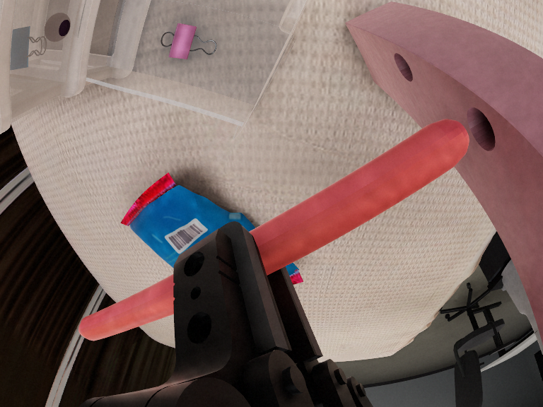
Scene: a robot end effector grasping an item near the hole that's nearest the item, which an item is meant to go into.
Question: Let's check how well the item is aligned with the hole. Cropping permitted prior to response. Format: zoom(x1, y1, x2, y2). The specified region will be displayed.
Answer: zoom(270, 0, 530, 260)
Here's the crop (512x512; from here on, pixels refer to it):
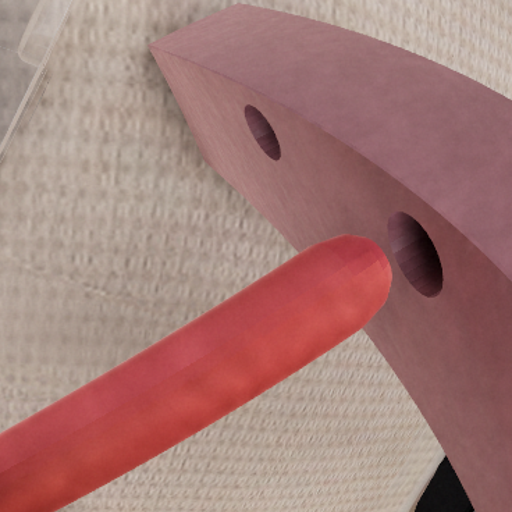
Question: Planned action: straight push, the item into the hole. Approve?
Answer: Not yet. Tilt the item's back end 3° up in the image and 11° farther from the camera, pivoting on its leading end. Move the item 2.1 mm down in the image and 2.2 mm farther from the camera. Then slide it straight in.
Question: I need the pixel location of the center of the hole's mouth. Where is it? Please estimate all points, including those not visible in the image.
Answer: [414, 254]
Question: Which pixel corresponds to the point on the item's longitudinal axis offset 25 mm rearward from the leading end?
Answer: [257, 335]
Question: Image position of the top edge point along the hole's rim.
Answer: [391, 213]
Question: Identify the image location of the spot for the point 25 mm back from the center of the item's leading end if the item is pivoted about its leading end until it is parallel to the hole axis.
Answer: [246, 330]
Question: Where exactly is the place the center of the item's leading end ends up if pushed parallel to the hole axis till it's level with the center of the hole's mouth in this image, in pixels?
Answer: [413, 240]
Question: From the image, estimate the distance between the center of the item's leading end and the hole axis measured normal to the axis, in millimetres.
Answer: 3.1
